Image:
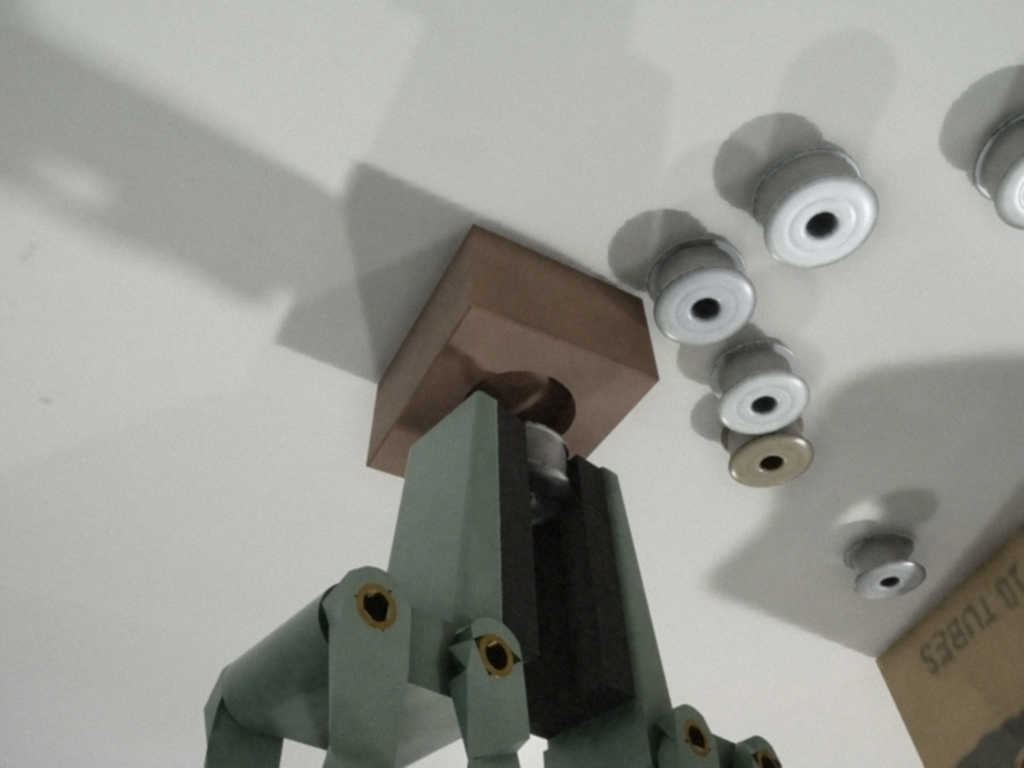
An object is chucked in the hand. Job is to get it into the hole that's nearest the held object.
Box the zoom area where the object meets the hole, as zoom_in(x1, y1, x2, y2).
zoom_in(400, 310, 620, 530)
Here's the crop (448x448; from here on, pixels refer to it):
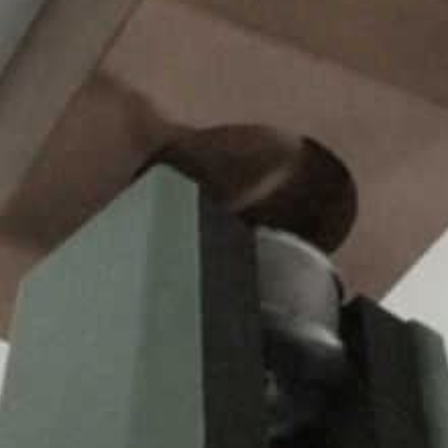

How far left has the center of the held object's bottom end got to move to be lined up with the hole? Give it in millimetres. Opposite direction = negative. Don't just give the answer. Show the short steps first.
Leading end at (236, 292), hole at (241, 208)
Gap along the axis ≈ 8.5 mm
Pushed straight in, it lands at (235, 231)
Its miss has a component of 7.2 px left
Scale that way ≈ 9.43 px/mm
Offset = 7.2 / 9.43 = 0.8 mm
Answer: -0.8

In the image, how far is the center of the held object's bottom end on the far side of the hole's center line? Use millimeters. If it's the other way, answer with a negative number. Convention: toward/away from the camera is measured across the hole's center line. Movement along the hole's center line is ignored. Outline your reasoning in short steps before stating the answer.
Leading end at (236, 292), hole at (241, 208)
Gap along the axis ≈ 8.5 mm
Pushed straight in, it lands at (235, 231)
Its miss has a component of 23.0 px farther from the camera
Scale that way ≈ 6.44 px/mm
Offset = 23.0 / 6.44 = 3.6 mm
Answer: 3.6

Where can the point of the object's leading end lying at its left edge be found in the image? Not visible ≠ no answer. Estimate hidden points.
(130, 295)

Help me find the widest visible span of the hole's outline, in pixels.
234

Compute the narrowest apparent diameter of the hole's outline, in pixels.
161

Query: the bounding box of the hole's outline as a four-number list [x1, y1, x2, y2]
[124, 123, 358, 285]

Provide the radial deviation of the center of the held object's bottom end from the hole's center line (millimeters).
3.6

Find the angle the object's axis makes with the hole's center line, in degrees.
0
